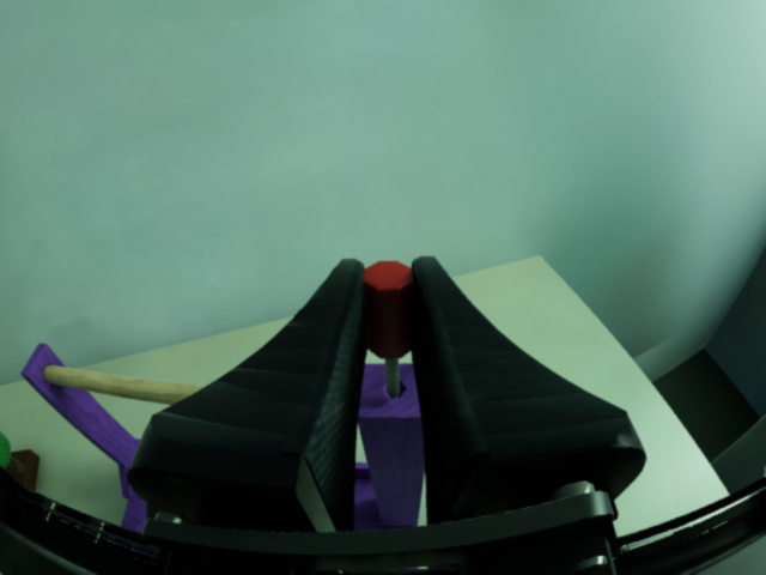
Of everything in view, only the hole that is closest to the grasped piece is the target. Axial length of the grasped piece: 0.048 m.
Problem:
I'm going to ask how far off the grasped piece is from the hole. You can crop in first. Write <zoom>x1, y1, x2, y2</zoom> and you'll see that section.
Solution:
<zoom>330, 320, 450, 440</zoom>
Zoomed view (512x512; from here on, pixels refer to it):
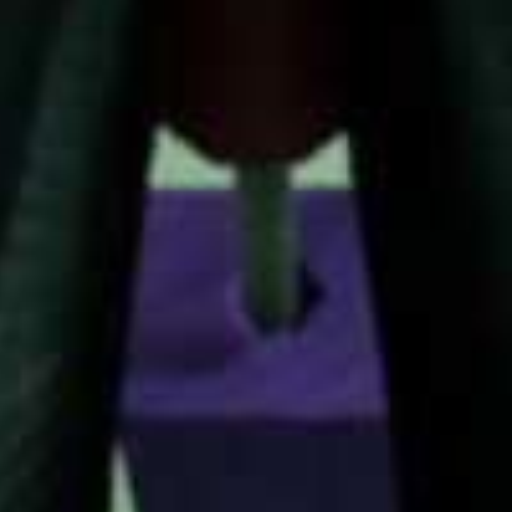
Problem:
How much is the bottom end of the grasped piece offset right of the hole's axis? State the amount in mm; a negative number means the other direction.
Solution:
0
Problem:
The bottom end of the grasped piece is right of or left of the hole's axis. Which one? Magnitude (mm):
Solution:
0 mm
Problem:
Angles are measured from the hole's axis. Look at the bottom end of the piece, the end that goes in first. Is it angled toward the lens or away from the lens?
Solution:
toward
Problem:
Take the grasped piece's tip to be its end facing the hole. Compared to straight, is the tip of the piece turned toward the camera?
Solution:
Yes
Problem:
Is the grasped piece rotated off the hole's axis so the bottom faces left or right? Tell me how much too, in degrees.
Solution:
0.4° left
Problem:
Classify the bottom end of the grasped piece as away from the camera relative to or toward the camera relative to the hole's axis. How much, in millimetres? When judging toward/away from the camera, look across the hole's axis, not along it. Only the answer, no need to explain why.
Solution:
4 mm toward
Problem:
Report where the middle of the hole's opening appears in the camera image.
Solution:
x=272, y=294
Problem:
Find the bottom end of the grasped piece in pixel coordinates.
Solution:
x=269, y=327
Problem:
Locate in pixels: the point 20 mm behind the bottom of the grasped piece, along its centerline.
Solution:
x=261, y=146
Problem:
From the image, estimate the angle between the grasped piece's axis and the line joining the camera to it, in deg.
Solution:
37.7
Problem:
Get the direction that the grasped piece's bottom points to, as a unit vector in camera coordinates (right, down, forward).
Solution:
[0.05, 0.81, 0.58]
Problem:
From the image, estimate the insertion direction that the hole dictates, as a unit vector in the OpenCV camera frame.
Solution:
[0.05, 0.75, 0.66]
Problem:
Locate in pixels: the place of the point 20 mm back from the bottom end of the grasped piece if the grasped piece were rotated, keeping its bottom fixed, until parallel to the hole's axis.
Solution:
x=260, y=169
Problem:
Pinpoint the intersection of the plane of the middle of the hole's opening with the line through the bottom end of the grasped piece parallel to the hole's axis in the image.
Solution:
x=270, y=340
